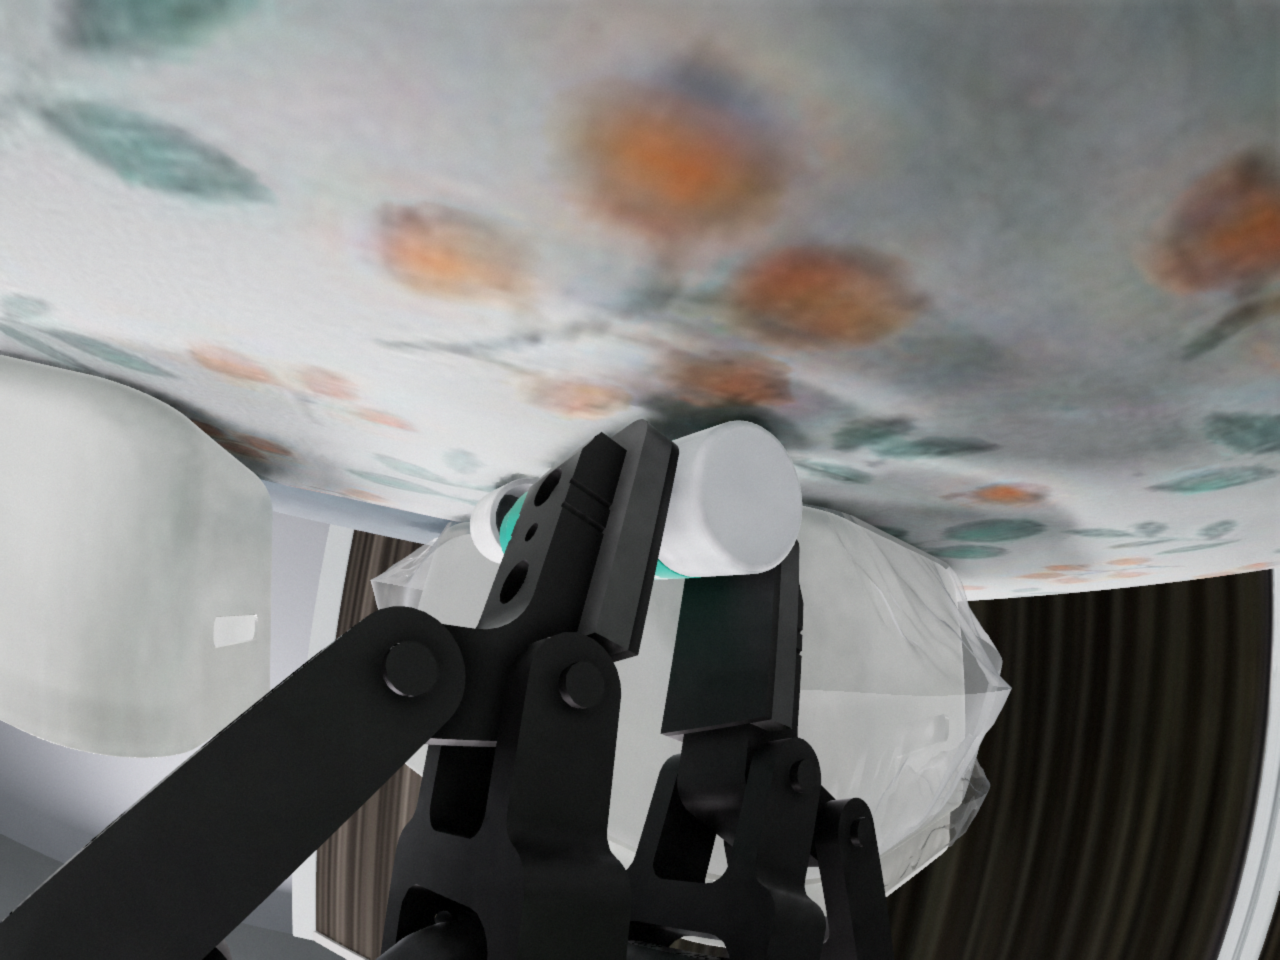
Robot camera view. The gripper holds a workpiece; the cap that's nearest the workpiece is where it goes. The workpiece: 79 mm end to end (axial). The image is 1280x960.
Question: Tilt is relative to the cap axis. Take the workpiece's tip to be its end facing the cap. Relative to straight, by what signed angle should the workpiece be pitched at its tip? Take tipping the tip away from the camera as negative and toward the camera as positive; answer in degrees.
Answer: -5°
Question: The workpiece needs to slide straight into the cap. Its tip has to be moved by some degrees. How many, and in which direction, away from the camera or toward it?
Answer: 5 degrees, away from the camera.
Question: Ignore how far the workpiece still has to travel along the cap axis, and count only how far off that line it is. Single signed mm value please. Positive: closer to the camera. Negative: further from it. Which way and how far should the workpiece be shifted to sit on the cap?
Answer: -5.7
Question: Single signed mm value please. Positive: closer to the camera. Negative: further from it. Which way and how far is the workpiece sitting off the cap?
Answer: 5.7
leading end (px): [533, 537]
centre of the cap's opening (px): [530, 519]
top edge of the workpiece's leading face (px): [524, 501]
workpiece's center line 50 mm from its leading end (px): [644, 516]
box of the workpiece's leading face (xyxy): [499, 500, 566, 574]
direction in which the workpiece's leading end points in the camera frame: [-0.57, 0.16, 0.81]
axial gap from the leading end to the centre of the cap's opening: 14.4 mm
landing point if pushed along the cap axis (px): [516, 541]
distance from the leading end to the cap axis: 7.6 mm
